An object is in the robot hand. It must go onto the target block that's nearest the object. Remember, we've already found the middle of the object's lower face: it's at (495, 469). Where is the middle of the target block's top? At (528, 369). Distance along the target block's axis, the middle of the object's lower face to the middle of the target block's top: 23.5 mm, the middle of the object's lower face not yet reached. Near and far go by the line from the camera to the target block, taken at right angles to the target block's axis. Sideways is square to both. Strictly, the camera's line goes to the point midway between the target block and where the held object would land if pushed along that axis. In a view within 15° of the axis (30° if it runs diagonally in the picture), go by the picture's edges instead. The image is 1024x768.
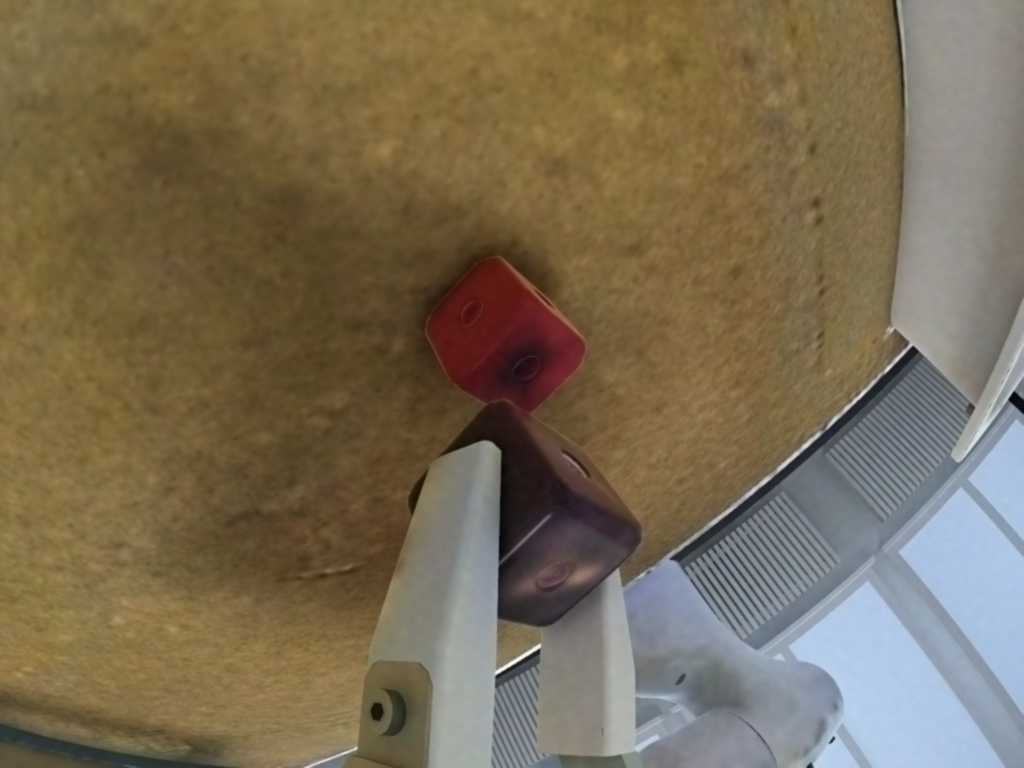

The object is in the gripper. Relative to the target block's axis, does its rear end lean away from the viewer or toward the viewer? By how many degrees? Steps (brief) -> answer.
If it were straight, the object would be seen about 54° from end-on
It's seen about 46° from end-on
Its rear end leans 54 - 46 = 8° toward the viewer, so its leading end points away from the viewer
Answer: 8° toward

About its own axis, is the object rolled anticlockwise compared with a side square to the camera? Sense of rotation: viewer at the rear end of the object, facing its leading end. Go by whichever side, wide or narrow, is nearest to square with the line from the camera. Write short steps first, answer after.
Across its leading end, its midline runs from (452, 514) to (541, 420)
Square to the camera, that would run from (434, 501) to (554, 436)
So it's rolled about 25° anticlockwise
Answer: yes

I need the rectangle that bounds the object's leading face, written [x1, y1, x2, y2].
[400, 389, 581, 532]

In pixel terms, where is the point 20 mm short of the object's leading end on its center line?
(525, 525)

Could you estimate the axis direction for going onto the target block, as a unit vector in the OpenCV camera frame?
[-0.40, -0.61, 0.68]

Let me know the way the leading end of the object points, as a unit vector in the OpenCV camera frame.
[-0.37, -0.52, 0.77]

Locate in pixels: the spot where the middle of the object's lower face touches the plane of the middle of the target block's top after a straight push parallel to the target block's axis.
(463, 409)
